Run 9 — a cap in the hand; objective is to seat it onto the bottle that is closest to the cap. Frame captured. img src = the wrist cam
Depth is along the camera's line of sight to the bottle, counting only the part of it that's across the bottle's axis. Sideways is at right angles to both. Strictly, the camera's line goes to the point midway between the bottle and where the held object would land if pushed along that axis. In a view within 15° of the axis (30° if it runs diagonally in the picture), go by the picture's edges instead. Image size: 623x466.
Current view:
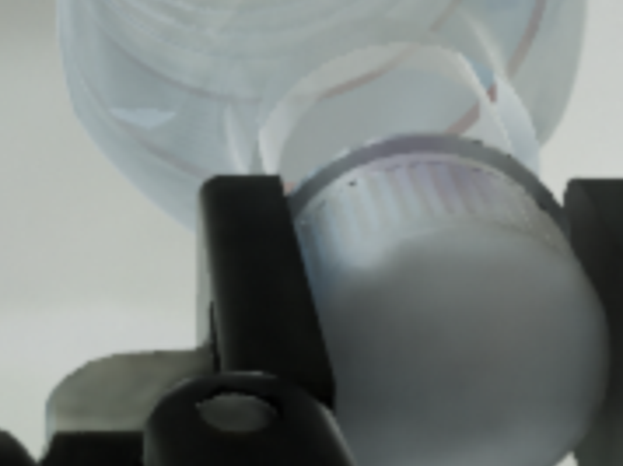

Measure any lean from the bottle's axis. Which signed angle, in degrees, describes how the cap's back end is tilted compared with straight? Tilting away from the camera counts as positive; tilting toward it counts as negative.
-2°

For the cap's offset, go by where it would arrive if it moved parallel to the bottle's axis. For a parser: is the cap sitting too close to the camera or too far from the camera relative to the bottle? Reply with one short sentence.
It is too far from the camera.

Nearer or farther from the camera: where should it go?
nearer

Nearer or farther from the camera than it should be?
farther

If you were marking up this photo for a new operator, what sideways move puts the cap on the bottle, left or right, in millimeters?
Right, 1.9 mm

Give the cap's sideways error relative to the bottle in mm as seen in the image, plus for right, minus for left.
-1.9 mm

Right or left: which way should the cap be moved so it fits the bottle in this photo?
right
